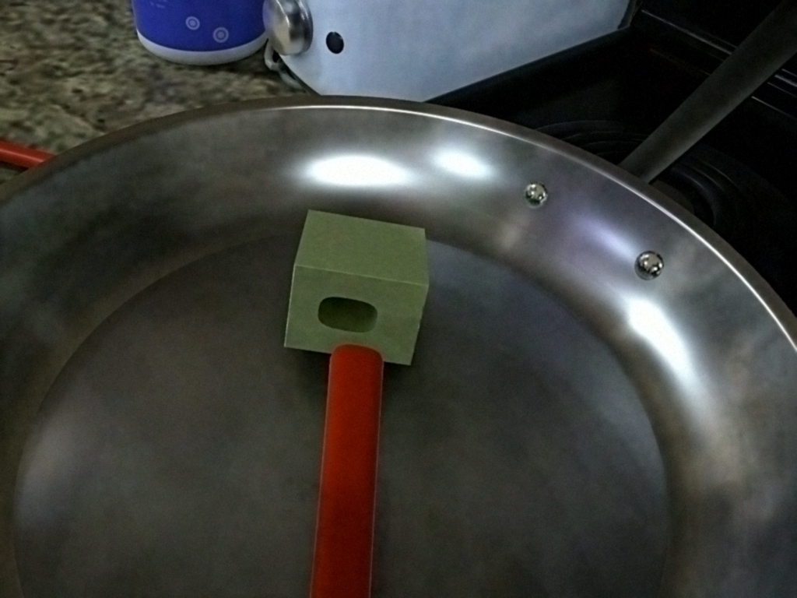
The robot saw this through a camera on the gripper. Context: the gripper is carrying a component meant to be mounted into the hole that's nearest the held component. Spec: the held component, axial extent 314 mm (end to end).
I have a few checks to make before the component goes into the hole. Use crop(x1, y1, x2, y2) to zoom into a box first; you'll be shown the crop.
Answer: crop(250, 190, 500, 440)
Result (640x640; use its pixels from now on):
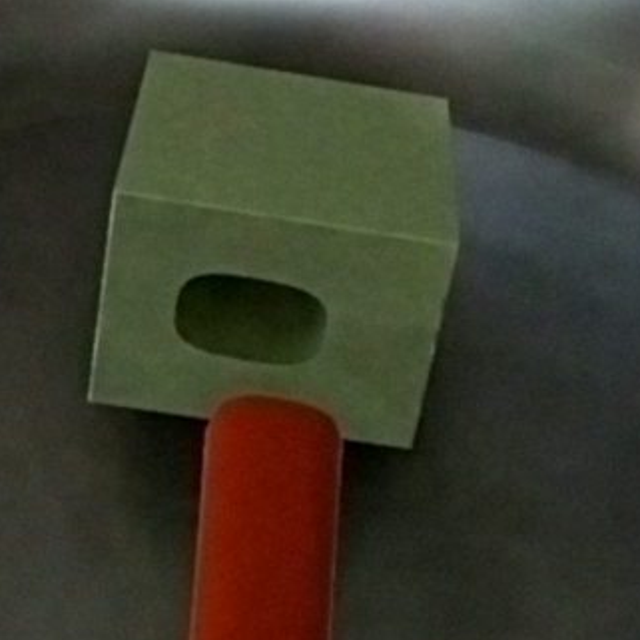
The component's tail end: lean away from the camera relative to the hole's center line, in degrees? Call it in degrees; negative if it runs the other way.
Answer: 11
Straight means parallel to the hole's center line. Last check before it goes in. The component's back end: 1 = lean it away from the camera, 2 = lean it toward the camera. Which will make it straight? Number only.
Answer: 2
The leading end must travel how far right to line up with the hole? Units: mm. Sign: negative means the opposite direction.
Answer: -4.4
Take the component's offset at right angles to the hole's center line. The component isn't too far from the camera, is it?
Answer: No, it isn't.
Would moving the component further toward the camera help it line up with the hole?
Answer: No
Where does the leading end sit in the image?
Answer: [276, 407]
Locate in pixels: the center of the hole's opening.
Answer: [250, 319]
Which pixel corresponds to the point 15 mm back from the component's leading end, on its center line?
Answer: [269, 498]
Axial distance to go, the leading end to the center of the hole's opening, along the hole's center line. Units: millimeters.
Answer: 28.3 mm
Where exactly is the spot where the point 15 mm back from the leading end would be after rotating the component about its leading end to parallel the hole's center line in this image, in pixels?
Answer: [270, 481]
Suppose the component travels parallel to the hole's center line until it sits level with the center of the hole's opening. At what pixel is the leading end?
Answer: [286, 289]
